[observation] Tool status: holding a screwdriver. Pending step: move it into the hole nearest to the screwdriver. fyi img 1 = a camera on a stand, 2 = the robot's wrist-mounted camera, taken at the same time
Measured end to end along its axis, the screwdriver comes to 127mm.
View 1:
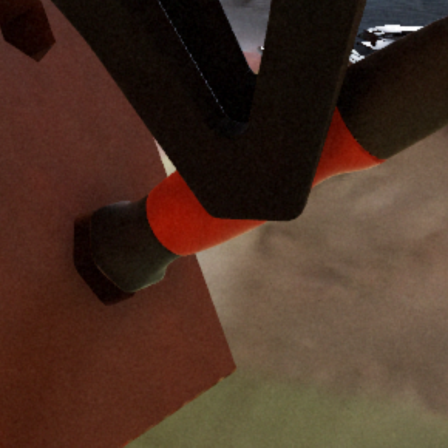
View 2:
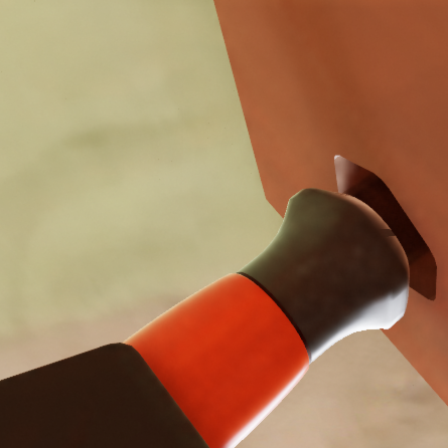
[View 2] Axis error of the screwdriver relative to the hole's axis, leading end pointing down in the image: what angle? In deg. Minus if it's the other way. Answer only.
-4

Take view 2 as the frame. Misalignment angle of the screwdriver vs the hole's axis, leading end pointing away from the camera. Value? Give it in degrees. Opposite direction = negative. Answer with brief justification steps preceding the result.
Leading end at [371, 237]
20 mm back along its center line: [229, 353]
If it were straight, that would be at [218, 344]
The difference has a component of 2.1 px toward the camera
At about 0.86 px/mm, that's 2.1 / 0.86 = 2.4 mm
Its rear end leans asin(2.4 / 20) = 7° that way, so its leading end points away from the camera
=> 7
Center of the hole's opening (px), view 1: [105, 256]
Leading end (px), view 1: [113, 253]
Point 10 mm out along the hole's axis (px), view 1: [148, 240]
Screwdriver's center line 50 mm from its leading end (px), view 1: [343, 126]
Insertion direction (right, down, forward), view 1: [-0.77, 0.33, 0.54]
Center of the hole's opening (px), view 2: [384, 228]
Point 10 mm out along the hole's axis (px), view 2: [310, 280]
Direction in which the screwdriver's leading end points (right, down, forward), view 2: [0.73, -0.58, 0.36]
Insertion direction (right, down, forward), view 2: [0.80, -0.55, 0.24]
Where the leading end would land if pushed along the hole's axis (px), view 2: [384, 229]
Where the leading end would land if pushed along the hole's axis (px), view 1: [106, 256]

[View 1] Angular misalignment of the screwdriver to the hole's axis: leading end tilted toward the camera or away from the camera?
Away

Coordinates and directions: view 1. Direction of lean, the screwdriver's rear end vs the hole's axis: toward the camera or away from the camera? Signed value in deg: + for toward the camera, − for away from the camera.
4
